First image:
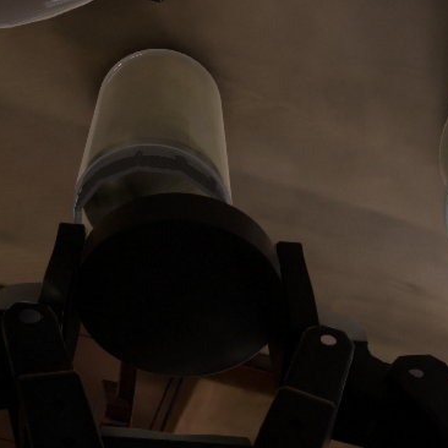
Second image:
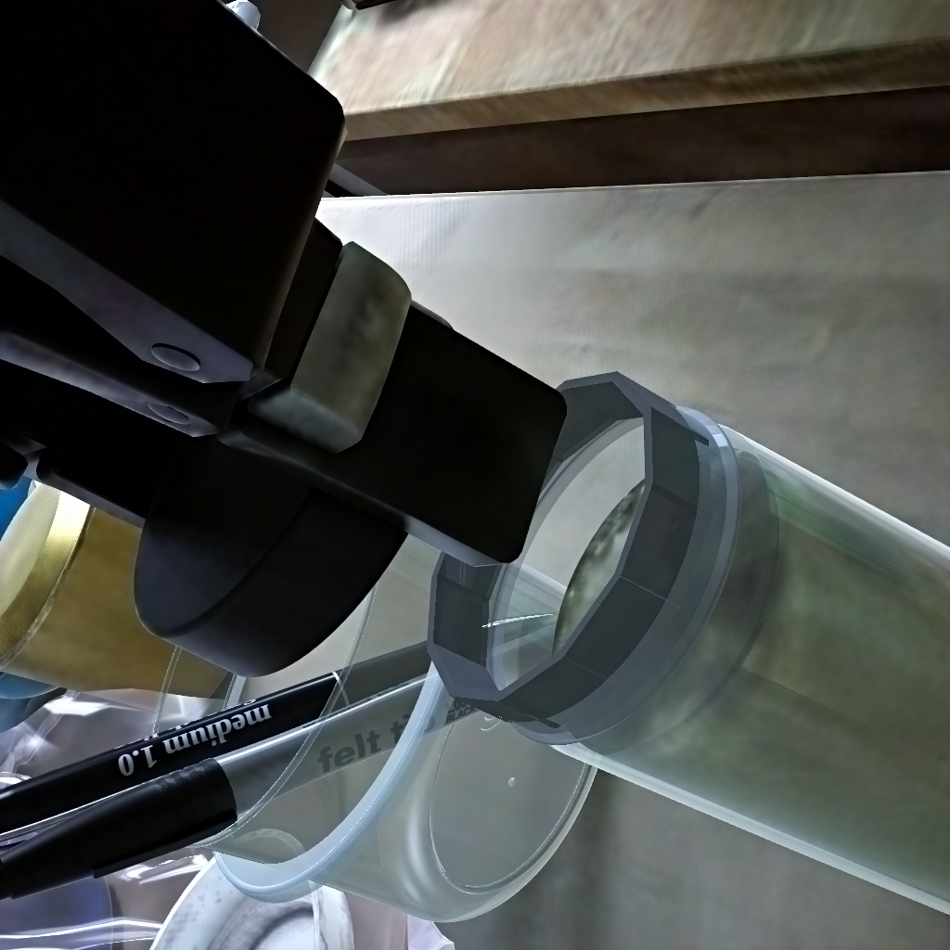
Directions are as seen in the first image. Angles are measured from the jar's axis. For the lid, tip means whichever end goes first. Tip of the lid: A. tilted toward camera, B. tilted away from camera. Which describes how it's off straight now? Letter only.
A

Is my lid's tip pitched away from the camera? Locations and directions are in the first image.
No.

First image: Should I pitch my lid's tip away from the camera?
Yes.

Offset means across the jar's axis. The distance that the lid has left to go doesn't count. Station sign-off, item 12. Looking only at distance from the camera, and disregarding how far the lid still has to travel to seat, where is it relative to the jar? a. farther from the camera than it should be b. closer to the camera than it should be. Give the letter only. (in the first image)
b

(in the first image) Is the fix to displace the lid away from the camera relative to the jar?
Yes

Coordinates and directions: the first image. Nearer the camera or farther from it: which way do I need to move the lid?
Farther from it.

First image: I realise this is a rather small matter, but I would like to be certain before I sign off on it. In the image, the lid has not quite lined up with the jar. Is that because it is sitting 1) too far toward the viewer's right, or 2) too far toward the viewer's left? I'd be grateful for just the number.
1

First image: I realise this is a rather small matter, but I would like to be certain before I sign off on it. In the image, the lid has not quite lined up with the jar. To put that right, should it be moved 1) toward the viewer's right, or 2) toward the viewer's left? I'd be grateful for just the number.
2

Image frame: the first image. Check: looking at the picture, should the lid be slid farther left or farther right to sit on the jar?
Farther left
